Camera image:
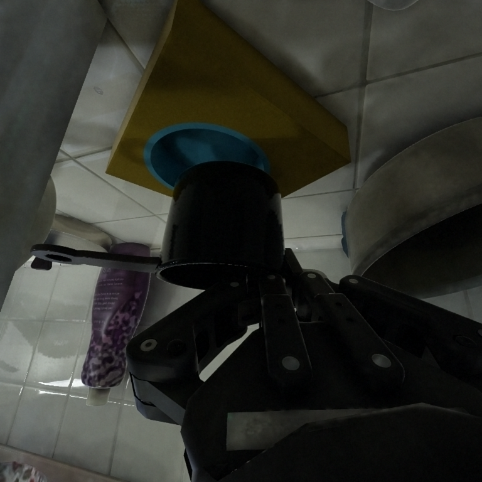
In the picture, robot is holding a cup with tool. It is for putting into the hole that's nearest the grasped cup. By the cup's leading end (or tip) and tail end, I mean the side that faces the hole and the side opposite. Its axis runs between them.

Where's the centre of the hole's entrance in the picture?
(208,170)
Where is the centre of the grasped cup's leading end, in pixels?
(228,191)
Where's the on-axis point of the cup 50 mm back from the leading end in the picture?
(223,262)
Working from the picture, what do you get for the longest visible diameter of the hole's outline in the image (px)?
115 px
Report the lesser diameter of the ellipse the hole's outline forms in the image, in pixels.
67 px
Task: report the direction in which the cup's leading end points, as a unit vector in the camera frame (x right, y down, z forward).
[0.04, -0.93, 0.36]
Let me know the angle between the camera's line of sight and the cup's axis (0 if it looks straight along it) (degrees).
58 degrees
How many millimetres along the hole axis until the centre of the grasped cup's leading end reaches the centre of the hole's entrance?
12.9 mm
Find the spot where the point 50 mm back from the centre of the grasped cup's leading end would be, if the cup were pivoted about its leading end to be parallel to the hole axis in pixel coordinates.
(222,262)
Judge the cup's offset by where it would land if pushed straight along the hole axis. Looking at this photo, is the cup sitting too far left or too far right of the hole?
It's sitting too far right.
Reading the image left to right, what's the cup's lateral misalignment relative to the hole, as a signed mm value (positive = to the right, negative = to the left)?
+14.8 mm
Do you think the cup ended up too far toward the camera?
No
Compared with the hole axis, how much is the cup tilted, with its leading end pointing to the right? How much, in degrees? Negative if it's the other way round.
0
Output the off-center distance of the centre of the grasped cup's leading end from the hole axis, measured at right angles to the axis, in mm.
15.1 mm
